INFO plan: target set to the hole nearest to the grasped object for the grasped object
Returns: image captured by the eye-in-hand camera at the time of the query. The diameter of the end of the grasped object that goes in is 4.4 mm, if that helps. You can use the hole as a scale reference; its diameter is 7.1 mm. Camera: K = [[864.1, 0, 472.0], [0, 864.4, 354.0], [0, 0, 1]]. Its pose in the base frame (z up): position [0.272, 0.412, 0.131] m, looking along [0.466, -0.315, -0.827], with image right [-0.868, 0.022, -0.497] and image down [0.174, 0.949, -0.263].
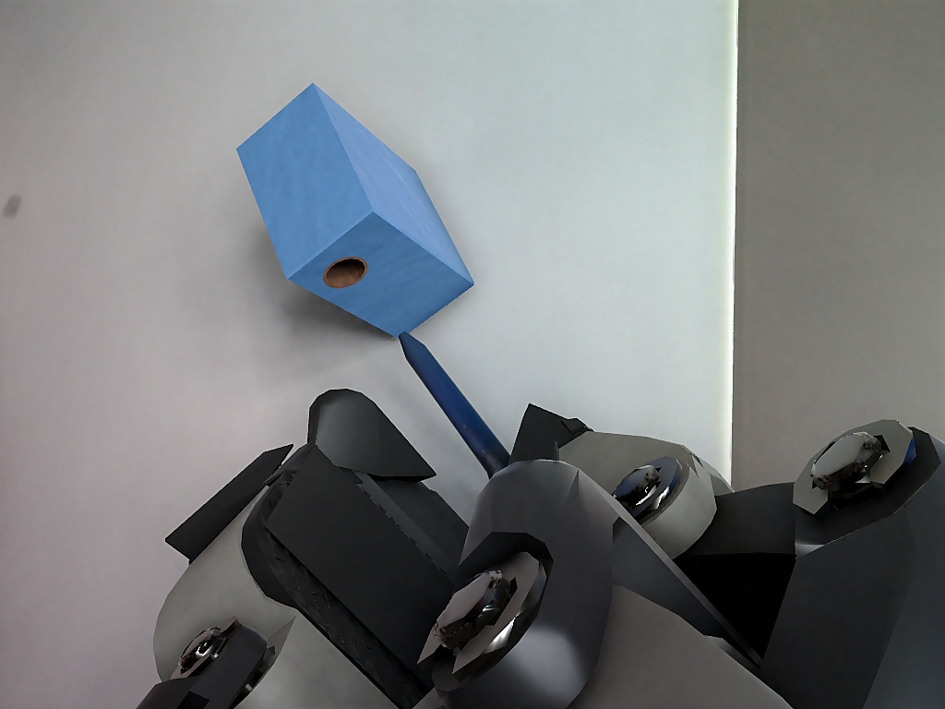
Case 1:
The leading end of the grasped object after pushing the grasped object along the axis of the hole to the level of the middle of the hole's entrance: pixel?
[368, 261]
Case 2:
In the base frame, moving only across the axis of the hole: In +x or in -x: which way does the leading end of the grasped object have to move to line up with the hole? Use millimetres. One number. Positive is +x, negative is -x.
3.9
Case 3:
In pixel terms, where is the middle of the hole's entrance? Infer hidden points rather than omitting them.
[345, 272]
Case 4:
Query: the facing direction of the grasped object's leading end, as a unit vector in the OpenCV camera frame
[-0.59, -0.76, 0.29]
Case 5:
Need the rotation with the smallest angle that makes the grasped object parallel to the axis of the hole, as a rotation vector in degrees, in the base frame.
[13, 6, -6]
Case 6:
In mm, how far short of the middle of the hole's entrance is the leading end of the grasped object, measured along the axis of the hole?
16.7 mm
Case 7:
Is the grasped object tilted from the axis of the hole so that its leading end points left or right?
left
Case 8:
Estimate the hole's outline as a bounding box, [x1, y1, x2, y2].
[325, 259, 364, 286]
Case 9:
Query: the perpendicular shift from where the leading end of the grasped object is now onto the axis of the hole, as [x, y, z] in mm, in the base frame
[3.9, 1.9, 1.5]
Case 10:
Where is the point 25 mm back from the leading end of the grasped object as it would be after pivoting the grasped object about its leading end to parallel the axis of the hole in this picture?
[459, 461]
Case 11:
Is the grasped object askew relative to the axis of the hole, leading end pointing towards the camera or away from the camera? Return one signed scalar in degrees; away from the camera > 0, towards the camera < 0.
-11
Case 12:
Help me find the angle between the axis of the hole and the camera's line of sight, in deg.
53 degrees
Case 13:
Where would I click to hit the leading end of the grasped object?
[402, 334]
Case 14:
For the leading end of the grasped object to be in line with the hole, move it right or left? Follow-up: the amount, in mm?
left, 4.6 mm
